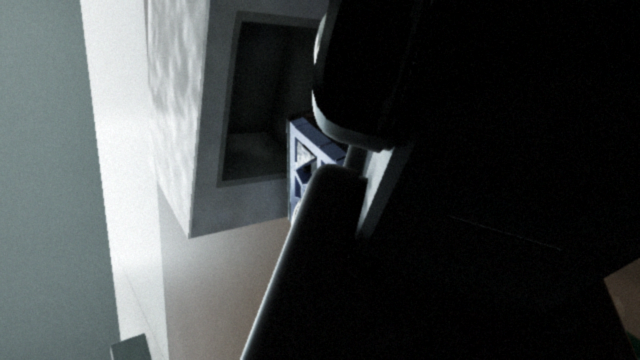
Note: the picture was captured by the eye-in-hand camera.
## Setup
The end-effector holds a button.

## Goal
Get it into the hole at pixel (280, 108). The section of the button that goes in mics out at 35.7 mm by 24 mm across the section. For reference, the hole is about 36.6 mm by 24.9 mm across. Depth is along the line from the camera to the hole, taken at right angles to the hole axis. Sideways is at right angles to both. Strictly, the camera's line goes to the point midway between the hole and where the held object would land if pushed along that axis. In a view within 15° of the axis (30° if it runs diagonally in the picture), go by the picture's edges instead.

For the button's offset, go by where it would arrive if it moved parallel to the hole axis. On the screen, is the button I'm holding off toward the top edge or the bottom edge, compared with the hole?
bottom
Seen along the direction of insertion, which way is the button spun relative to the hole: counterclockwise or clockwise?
It's spun counterclockwise.
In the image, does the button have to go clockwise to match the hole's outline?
Yes.
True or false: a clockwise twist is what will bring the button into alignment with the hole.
True
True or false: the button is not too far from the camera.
False
